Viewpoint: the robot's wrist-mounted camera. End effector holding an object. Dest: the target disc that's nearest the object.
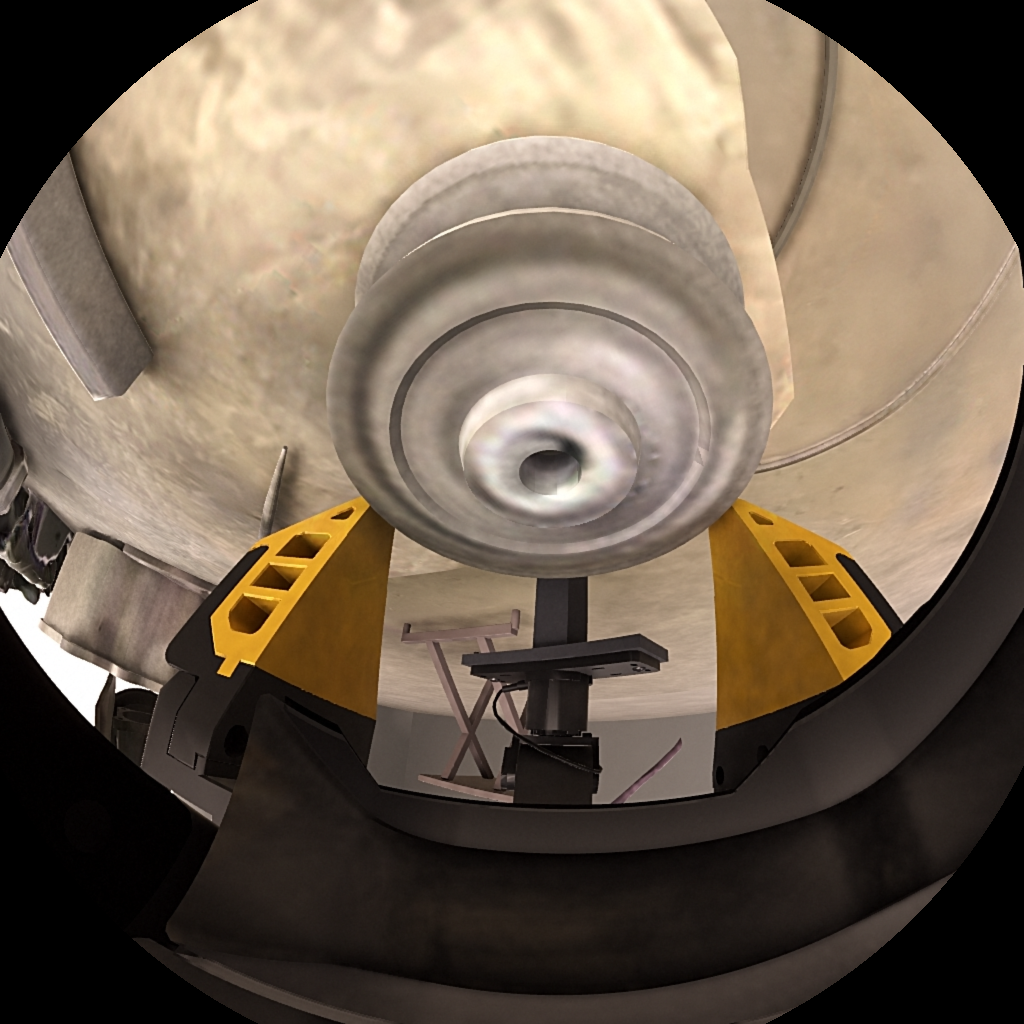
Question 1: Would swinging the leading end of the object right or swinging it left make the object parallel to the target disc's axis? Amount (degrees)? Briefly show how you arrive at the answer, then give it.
Leading end at (550, 434)
10 mm back along its center line: (550, 463)
If it were straight, that would be at (549, 468)
The difference has a component of 1.0 px right
At about 4.81 px/mm, that's 1.0 / 4.81 = 0.2 mm
Its tail end leans asin(0.2 / 10) = 1° that way, so its leading end points left
So: Right, 1°

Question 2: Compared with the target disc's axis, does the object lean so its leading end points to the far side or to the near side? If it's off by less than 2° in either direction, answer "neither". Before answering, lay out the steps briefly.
If it were straight, the object would be seen about 46° from end-on
It's seen about 38° from end-on
Its tail end leans 46 - 38 = 8° to the near side, so its leading end points to the far side
So: Far side

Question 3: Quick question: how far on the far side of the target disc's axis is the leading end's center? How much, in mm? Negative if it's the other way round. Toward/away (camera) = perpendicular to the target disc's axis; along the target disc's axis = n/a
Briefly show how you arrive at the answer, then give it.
Leading end at (550, 434), target disc at (549, 347)
Gap along the axis ≈ 19.8 mm
Pushed straight on, it lands at (551, 380)
Its miss has a component of 32.4 px to the far side
Scale that way ≈ 3.18 px/mm
Offset = 32.4 / 3.18 = 10.2 mm
So: +10.2
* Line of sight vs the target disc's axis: 33°
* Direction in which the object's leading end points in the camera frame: [0.07, -0.76, 0.65]
